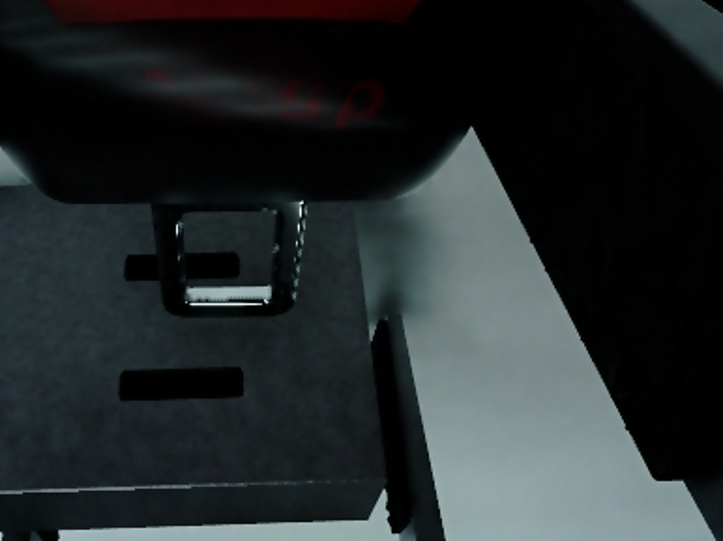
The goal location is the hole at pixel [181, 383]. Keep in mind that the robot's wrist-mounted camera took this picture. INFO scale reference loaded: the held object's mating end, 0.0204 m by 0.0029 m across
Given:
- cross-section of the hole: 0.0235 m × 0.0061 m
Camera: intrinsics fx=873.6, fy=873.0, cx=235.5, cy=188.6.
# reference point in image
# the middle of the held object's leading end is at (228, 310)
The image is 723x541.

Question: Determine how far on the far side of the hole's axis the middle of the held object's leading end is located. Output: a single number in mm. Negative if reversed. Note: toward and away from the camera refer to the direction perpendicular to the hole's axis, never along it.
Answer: -2
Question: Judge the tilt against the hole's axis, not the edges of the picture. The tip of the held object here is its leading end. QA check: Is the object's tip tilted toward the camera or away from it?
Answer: The tip is tilted 3.8° toward the camera.
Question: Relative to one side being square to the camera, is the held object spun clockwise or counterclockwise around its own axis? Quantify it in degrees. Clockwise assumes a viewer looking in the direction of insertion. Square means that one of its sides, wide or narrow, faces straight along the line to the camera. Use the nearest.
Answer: counterclockwise, 1.1°
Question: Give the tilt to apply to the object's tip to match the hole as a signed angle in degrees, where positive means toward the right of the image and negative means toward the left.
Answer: +1.6°
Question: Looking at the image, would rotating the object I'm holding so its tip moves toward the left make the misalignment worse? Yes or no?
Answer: Yes
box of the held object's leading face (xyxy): [170, 301, 287, 319]
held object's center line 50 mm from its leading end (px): (229, 89)
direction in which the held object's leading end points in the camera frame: [-0.01, 0.61, 0.79]
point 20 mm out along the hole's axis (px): (173, 340)
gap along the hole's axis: 33 mm
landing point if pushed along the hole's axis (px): (231, 385)
